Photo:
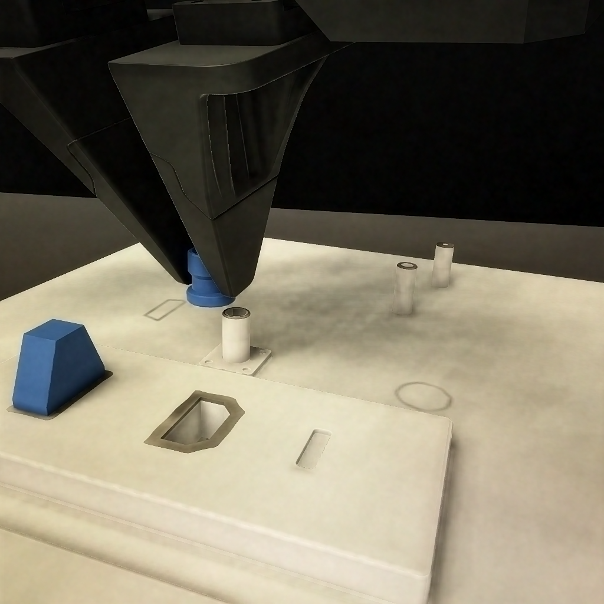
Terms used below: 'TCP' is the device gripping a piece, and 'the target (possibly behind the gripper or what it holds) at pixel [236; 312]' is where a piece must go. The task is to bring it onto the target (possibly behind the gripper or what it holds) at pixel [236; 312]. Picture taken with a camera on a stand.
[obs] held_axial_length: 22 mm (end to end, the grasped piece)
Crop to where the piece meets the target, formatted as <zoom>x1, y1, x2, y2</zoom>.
<zoom>140, 240, 260, 360</zoom>
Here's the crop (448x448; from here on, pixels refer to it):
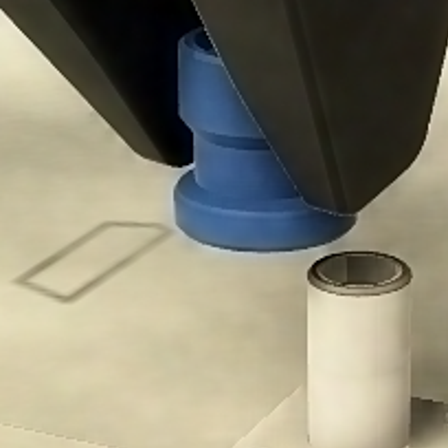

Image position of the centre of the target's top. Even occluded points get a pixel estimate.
[359, 269]

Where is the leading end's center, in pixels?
[266, 222]

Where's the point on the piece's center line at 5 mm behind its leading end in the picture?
[266, 163]

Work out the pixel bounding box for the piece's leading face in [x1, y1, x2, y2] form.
[174, 193, 357, 254]

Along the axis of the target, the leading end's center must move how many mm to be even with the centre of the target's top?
3 mm

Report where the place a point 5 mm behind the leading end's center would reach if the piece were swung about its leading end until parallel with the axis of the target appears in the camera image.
[265, 163]

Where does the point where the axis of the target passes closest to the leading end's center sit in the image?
[359, 232]

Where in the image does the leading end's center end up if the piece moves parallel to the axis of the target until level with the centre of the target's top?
[267, 259]

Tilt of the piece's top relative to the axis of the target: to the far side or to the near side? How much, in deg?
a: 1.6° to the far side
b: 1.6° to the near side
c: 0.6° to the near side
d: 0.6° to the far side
a

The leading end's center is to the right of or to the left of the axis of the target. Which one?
Left

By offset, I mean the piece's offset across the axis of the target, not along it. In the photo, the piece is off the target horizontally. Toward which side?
The left side
